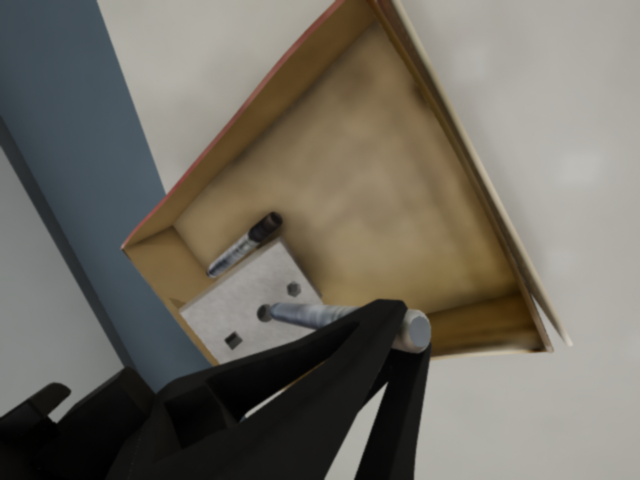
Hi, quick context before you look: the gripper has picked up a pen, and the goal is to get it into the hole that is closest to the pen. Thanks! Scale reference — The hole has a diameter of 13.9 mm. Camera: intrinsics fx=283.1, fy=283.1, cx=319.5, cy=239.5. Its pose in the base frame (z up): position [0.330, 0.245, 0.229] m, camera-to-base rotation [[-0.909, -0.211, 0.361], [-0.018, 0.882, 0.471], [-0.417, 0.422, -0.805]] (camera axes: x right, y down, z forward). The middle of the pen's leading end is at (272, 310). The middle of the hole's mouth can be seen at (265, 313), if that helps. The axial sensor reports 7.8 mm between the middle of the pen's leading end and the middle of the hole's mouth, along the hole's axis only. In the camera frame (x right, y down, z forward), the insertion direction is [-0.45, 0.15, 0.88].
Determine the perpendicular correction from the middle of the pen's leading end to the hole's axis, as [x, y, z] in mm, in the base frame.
[1.2, 1.1, 3.1]

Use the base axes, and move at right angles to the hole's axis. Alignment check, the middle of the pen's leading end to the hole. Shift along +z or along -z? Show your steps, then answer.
Move down in the image ≈ 2.9 mm, along [-0.08, 0.69, 0.72]
Move farther from the camera ≈ -2.0 mm, along [-0.71, 0.46, -0.53]
z: 2.9 × 0.72 + -2.0 × -0.53 = 3.1 mm
Final answer: +z

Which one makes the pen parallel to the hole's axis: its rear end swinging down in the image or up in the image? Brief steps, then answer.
Leading end at (272, 310)
50 mm back along its center line: (297, 314)
If it were straight, that would be at (296, 316)
The difference has a component of 2.3 px up in the image
At about 1.7 px/mm, that's 2.3 / 1.7 = 1.4 mm
Its rear end leans asin(1.4 / 50) = 2° that way, so its leading end points down in the image
Final answer: Down

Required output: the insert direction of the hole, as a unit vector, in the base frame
[0.70, 0.55, -0.46]

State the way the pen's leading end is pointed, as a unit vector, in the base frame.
[0.69, 0.57, -0.44]

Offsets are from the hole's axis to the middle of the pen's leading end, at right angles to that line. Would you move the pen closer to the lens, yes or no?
Yes

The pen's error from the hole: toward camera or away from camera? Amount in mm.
Away from camera, 2.0 mm.
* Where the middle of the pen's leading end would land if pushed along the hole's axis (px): (269, 310)
